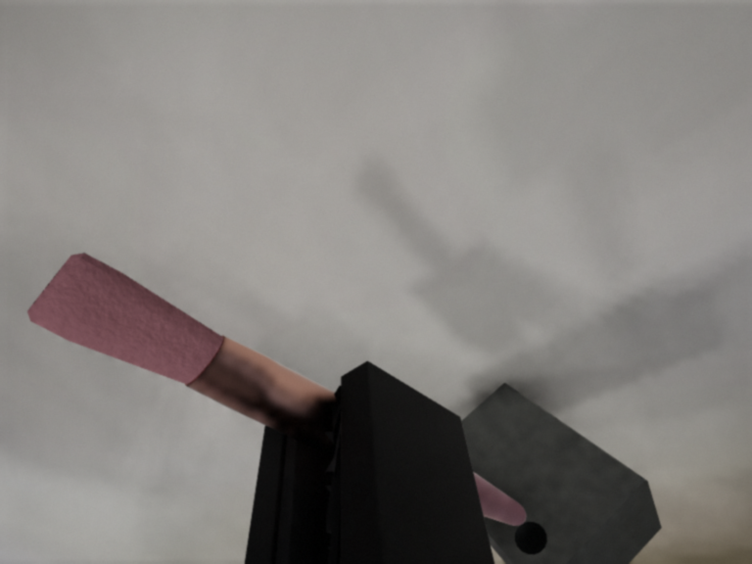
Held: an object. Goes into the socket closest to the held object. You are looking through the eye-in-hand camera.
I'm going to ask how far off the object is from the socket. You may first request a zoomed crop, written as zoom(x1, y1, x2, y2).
zoom(460, 434, 590, 564)
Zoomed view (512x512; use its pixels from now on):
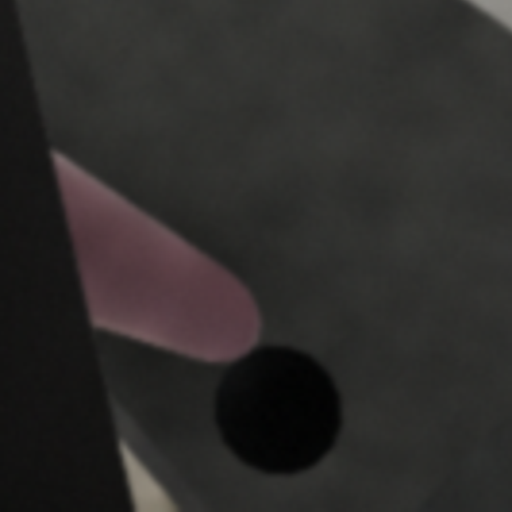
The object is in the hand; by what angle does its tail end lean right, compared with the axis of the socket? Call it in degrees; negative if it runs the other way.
-18
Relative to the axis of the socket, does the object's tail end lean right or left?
Left
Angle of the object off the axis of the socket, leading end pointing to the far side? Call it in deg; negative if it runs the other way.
+5
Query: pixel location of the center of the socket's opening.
(277, 408)
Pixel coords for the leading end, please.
(236, 325)
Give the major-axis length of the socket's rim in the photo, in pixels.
132 px
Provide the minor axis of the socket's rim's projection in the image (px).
123 px
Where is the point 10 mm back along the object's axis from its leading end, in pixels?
(156, 286)
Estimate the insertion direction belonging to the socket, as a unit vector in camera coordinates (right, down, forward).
[0.45, 0.75, 0.49]
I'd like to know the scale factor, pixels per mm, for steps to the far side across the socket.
15.0
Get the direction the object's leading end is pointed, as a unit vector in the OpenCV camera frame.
[0.67, 0.52, 0.53]
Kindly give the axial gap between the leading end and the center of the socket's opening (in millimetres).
11.0 mm
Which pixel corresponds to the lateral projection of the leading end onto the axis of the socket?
(230, 329)
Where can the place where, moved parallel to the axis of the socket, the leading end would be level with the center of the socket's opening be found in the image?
(282, 404)
